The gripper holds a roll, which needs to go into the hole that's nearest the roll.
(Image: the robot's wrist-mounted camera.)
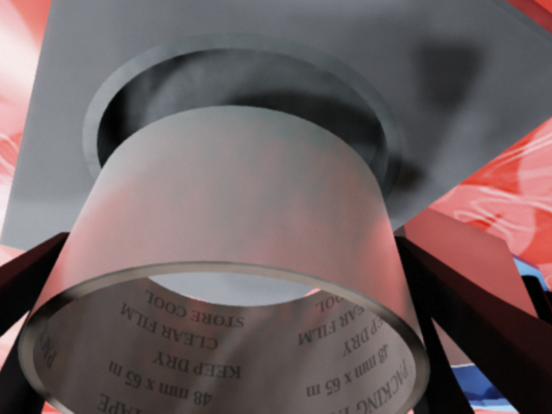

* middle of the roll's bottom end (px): [239, 229]
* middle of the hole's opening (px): [242, 173]
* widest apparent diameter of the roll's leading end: 290 px
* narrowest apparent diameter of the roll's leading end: 203 px
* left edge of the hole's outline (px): [99, 162]
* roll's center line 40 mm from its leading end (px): [227, 364]
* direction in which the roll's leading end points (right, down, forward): [0.02, -0.62, 0.78]
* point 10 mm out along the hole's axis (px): [240, 199]
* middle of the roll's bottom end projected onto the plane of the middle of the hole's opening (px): [242, 187]
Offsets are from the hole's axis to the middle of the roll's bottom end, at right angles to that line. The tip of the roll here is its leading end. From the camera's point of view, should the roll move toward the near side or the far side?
Toward the near side.
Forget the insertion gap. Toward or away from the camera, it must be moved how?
Toward the camera
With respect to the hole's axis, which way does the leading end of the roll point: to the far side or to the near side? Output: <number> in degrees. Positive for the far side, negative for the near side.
+8
